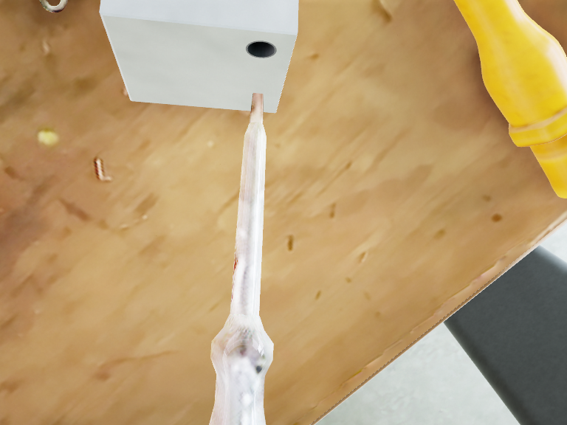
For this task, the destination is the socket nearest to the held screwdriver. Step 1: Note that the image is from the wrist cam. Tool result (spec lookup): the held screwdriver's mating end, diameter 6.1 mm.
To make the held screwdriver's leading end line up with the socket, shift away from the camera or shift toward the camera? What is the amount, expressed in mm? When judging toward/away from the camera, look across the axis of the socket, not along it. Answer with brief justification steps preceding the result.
Leading end at (258, 93), socket at (261, 49)
Gap along the axis ≈ 9.0 mm
Pushed straight in, it lands at (259, 61)
Its miss has a component of 11.9 px away from the camera
Scale that way ≈ 2.15 px/mm
Offset = 11.9 / 2.15 = 5.5 mm
Final answer: 5.5 mm toward
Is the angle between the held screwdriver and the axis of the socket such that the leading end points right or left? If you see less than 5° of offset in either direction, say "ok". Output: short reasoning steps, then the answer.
Leading end at (258, 93)
50 mm back along its center line: (245, 294)
If it were straight, that would be at (248, 295)
The difference has a component of 3.3 px left
At about 4.42 px/mm, that's 3.3 / 4.42 = 0.7 mm
Its tail end leans asin(0.7 / 50) = 1° that way, so its leading end points right
Final answer: ok
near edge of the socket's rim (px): (261, 41)
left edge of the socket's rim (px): (247, 48)
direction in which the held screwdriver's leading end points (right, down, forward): [0.04, -0.97, 0.24]
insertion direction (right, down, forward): [0.03, -0.97, 0.24]
